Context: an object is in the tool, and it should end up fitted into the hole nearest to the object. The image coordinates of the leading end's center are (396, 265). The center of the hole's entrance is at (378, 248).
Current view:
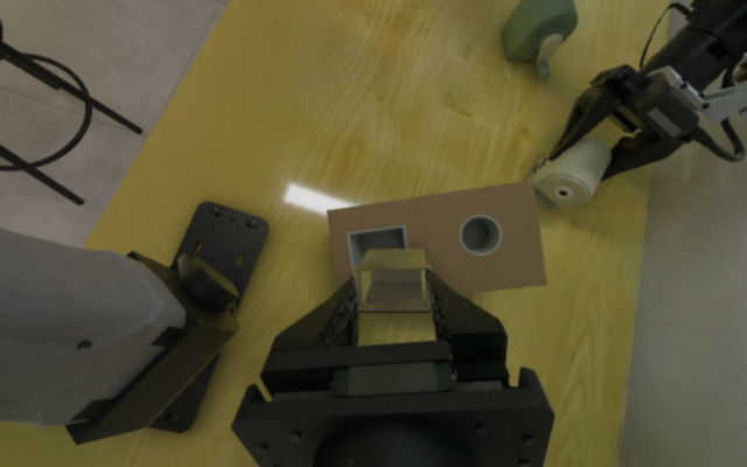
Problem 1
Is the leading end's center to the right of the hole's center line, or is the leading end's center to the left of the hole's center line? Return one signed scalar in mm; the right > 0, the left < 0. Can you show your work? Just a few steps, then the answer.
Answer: Leading end at (396, 265), hole at (378, 248)
Gap along the axis ≈ 4.7 mm
Pushed straight in, it lands at (396, 264)
Its miss has a component of 18.6 px to the right
Scale that way ≈ 1.24 px/mm
Offset = 18.6 / 1.24 = 15.0 mm
Final answer: 15.0

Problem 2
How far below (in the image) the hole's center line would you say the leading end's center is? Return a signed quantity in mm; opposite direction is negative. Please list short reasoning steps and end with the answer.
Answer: Leading end at (396, 265), hole at (378, 248)
Gap along the axis ≈ 4.7 mm
Pushed straight in, it lands at (396, 264)
Its miss has a component of 16.2 px toward the bottom of the picture
Scale that way ≈ 1.24 px/mm
Offset = 16.2 / 1.24 = 13.1 mm
Final answer: 13.1

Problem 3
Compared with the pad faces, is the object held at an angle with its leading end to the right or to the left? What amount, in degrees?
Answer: 1° right

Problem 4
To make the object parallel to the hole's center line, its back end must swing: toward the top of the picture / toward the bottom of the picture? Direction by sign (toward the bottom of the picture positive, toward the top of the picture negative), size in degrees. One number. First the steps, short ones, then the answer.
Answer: Leading end at (396, 265)
50 mm back along its center line: (393, 287)
If it were straight, that would be at (391, 276)
The difference has a component of 11.2 px toward the bottom of the picture
At about 1.59 px/mm, that's 11.2 / 1.59 = 7.0 mm
Its back end leans asin(7.0 / 50) = 8° that way, so its leading end points toward the top of the picture
Final answer: -8

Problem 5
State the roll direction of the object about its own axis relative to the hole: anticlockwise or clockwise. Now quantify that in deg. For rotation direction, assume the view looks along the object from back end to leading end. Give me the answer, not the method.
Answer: 6° clockwise

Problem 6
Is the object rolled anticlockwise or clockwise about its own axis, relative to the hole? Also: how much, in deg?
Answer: 6° clockwise

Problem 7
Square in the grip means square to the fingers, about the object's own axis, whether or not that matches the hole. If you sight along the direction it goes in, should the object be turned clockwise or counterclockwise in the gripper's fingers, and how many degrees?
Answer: Counterclockwise, 5 degrees

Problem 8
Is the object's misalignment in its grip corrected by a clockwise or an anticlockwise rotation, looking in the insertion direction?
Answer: Anticlockwise

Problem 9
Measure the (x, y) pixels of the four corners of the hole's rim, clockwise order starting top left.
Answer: (349, 234), (402, 227), (407, 262), (354, 268)

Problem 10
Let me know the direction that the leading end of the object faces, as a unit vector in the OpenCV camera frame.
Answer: [0.12, -0.17, 0.98]

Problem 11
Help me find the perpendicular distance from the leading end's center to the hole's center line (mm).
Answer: 19.9
